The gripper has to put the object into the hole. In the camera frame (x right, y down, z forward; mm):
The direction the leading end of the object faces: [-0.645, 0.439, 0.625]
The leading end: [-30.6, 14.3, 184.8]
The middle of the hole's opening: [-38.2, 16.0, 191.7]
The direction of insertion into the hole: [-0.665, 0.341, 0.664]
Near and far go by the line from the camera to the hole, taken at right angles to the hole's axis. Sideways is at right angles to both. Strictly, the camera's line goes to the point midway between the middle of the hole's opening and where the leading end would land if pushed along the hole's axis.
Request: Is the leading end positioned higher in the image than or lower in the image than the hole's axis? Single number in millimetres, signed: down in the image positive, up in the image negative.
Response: 2
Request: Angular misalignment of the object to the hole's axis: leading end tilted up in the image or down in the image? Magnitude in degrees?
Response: 5 degrees down
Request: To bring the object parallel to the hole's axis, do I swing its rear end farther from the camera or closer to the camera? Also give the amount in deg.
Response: 3 degrees closer
